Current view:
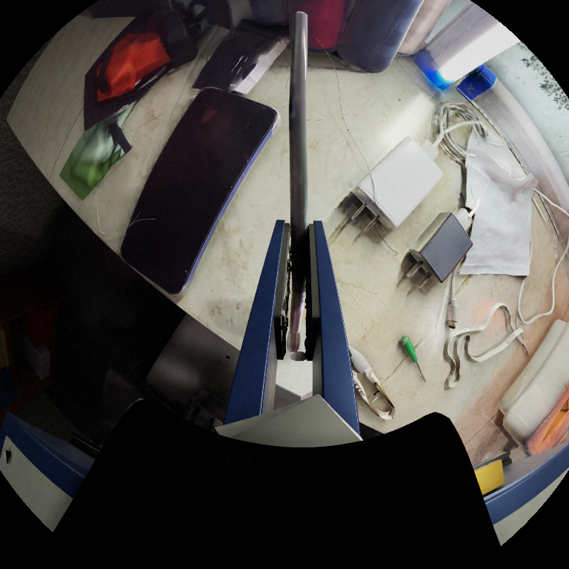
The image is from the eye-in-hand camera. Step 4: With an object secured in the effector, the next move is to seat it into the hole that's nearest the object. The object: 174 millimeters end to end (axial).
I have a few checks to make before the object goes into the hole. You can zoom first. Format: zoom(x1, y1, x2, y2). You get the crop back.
zoom(240, 290, 340, 390)
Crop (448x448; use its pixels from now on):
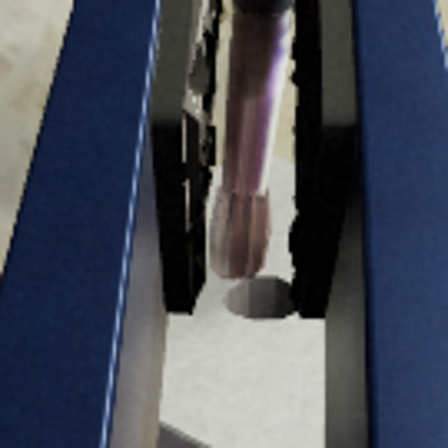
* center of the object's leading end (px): x=236, y=276
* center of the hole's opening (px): x=264, y=298
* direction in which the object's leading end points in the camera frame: [-0.01, 0.85, 0.53]
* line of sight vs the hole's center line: 30.4°
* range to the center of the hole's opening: 14.8 cm
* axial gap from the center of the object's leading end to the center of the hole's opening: 4.8 mm
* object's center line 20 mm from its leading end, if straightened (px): x=238, y=189
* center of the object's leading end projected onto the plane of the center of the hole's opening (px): x=235, y=293
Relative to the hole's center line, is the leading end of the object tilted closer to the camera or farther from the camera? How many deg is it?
10.3° closer
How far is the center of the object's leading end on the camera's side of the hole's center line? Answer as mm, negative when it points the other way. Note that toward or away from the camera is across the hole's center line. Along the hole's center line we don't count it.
-0.5
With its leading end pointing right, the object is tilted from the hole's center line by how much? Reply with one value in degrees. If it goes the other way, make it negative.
-0.6
